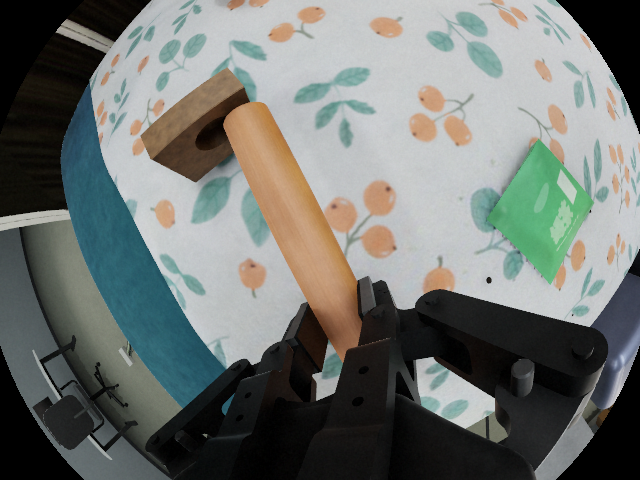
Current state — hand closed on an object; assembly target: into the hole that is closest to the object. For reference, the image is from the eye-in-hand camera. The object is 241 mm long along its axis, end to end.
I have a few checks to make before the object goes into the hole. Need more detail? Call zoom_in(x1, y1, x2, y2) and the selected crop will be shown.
zoom_in(80, 50, 340, 310)
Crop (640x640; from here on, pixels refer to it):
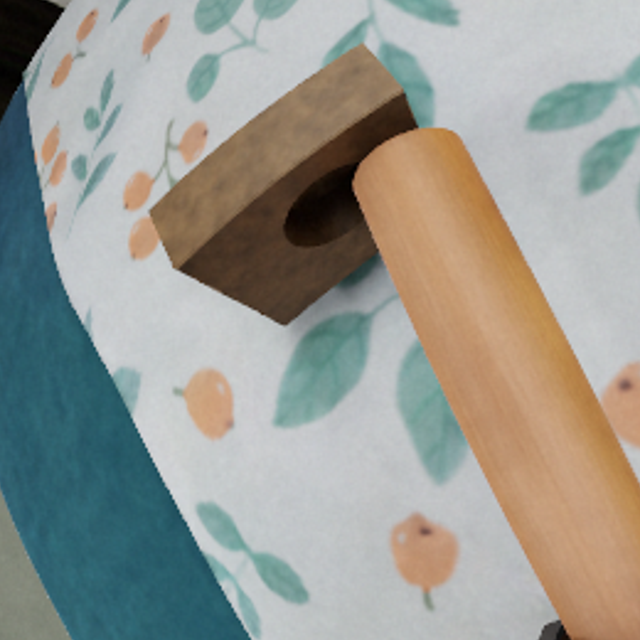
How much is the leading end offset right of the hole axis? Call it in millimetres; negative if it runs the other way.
18.8
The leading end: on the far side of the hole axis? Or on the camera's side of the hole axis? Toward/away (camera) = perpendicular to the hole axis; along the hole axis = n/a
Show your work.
Leading end at (406, 162), hole at (335, 206)
Gap along the axis ≈ 4.8 mm
Pushed straight in, it lands at (396, 149)
Its miss has a component of 9.2 px towards the camera
Scale that way ≈ 2.34 px/mm
Offset = 9.2 / 2.34 = 3.9 mm
Answer: Camera's side
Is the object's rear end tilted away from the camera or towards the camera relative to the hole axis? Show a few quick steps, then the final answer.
If it were straight, the object would be seen about 56° from end-on
It's seen about 58° from end-on
Its rear end leans 58 - 56 = 2° away from the camera, so its leading end points towards the camera
Answer: Away
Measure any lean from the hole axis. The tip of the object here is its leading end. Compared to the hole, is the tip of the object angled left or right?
Right.
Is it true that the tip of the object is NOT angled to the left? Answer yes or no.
yes
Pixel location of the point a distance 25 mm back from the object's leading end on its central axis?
(449, 251)
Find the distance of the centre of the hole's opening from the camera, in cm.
14.1 cm
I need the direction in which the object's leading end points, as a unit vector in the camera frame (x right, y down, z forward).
[-0.45, -0.89, -0.06]
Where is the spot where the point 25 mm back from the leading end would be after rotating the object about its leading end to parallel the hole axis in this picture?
(466, 239)
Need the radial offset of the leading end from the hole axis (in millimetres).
19.2
